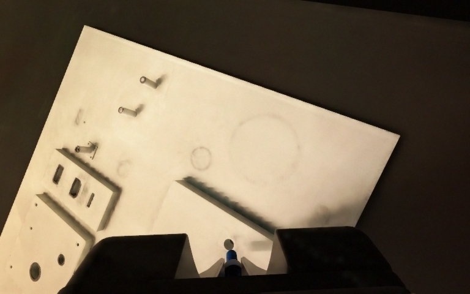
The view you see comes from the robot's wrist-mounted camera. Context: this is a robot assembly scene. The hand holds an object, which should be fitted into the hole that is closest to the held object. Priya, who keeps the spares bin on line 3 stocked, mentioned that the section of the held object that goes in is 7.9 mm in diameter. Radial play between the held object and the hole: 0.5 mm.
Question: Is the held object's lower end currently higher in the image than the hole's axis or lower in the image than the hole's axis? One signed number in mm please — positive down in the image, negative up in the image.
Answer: +2
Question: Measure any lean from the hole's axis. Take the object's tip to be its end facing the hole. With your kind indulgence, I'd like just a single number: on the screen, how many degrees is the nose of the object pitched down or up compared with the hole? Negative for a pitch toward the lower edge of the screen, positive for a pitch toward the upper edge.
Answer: +4°
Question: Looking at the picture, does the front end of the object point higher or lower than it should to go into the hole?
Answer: higher
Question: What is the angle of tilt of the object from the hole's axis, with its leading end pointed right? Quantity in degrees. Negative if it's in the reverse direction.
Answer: -24
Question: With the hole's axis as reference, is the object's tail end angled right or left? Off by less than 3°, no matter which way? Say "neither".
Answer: Right
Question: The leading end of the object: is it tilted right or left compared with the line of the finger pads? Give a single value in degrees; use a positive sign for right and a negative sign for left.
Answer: -2
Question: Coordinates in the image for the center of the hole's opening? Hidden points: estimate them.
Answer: (228, 244)
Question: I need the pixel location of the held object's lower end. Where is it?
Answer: (231, 254)
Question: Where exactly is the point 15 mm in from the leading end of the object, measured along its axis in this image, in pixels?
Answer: (232, 264)
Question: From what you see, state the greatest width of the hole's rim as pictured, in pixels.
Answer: 11
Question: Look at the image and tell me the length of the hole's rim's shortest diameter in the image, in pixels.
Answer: 10
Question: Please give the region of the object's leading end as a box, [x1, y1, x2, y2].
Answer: [226, 249, 236, 260]
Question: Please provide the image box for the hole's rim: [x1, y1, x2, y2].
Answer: [223, 239, 233, 250]
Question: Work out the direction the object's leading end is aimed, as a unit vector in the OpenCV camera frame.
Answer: [-0.06, 0.03, 1.00]
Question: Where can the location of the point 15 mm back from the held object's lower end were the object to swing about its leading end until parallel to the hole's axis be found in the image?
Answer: (223, 262)
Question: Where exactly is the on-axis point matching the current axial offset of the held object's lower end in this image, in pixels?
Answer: (221, 250)
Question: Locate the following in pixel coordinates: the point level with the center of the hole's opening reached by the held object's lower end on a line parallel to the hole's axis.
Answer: (237, 248)
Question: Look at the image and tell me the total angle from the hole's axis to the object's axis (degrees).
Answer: 24
